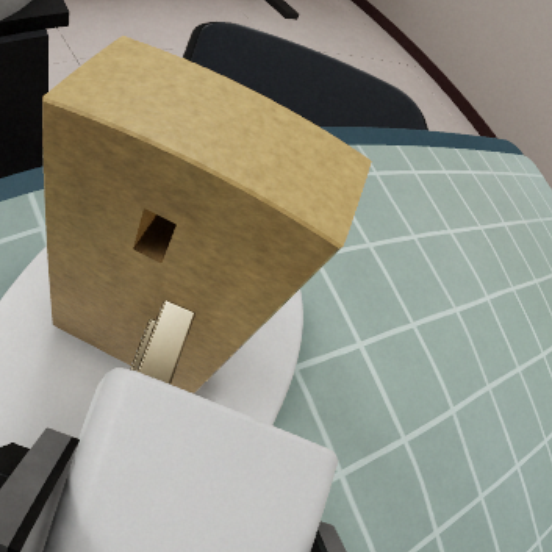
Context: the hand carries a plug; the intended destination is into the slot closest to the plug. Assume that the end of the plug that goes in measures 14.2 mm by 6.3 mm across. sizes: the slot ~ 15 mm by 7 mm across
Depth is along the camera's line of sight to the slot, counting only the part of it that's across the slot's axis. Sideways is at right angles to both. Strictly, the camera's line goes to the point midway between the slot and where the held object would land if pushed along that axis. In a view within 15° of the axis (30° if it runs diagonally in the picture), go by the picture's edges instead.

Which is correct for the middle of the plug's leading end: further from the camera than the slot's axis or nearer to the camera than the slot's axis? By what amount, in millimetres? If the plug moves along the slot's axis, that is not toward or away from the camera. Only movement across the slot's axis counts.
0.9 mm further

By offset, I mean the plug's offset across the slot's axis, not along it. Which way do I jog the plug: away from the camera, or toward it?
toward

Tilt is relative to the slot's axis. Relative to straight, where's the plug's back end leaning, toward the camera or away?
It's leaning away from the camera.

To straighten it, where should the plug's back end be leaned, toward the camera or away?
It should be leaned toward the camera.

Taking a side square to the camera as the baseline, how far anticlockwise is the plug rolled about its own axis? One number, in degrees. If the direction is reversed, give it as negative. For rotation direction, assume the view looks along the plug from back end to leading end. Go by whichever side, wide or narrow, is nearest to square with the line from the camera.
-8

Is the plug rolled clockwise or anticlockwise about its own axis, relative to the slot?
Clockwise

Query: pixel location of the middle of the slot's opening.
(153, 237)

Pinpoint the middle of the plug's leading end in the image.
(171, 315)

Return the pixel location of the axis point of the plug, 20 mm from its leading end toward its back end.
(135, 412)

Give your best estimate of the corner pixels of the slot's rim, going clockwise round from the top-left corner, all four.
(143, 207), (176, 224), (161, 263), (133, 249)

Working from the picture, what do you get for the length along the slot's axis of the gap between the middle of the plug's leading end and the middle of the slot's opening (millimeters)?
13.1

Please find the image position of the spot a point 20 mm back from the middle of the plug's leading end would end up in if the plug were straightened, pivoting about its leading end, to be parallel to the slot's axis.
(123, 404)

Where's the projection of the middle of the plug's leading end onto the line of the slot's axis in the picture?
(122, 284)

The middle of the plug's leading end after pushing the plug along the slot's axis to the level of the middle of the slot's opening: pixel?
(198, 267)
